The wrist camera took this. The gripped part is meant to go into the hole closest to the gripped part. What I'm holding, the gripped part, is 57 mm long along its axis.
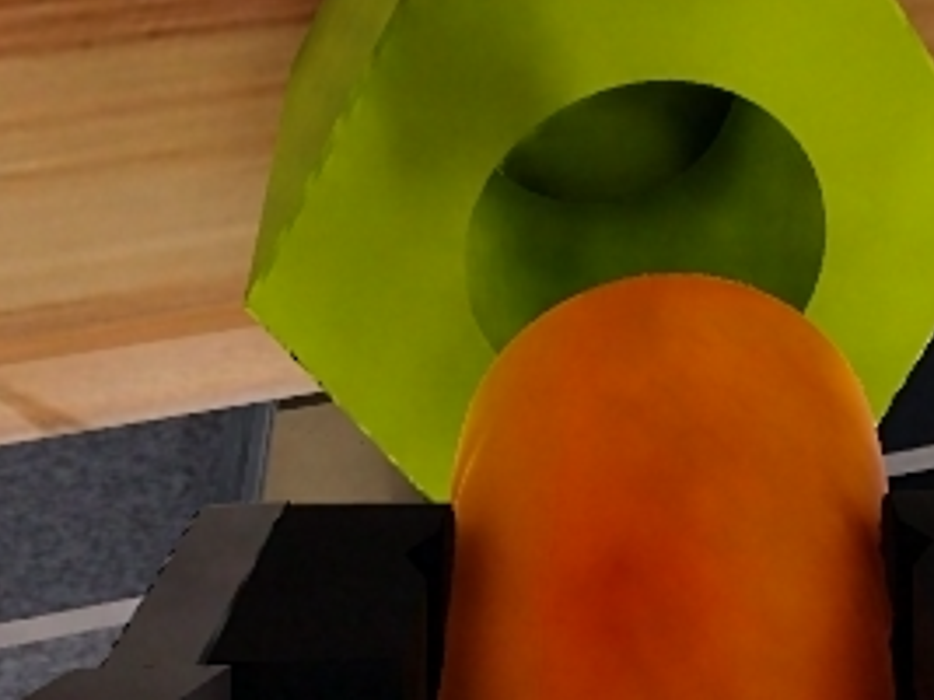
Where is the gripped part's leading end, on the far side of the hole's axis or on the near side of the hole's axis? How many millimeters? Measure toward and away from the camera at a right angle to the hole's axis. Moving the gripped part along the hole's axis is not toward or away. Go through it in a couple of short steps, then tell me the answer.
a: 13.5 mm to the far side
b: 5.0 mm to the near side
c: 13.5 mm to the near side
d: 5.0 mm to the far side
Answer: Leading end at (673, 468), hole at (652, 253)
Gap along the axis ≈ 18.8 mm
Pushed straight in, it lands at (635, 310)
Its miss has a component of 49.3 px to the far side
Scale that way ≈ 9.85 px/mm
Offset = 49.3 / 9.85 = 5.0 mm
Answer: d
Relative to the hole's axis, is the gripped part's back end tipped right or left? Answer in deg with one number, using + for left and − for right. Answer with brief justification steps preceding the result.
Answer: Leading end at (673, 468)
10 mm back along its center line: (675, 566)
If it were straight, that would be at (700, 578)
The difference has a component of 21.1 px left
At about 15.41 px/mm, that's 21.1 / 15.41 = 1.4 mm
Its back end leans asin(1.4 / 10) = 8° that way, so its leading end points right
Answer: 8
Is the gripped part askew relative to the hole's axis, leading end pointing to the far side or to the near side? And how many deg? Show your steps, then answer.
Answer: Leading end at (673, 468)
10 mm back along its center line: (675, 566)
If it were straight, that would be at (700, 578)
The difference has a component of 17.1 px to the near side
At about 11.66 px/mm, that's 17.1 / 11.66 = 1.5 mm
Its back end leans asin(1.5 / 10) = 9° that way, so its leading end points to the far side
Answer: 9 degrees to the far side
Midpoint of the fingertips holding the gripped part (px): (669, 589)
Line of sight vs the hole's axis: 35 degrees
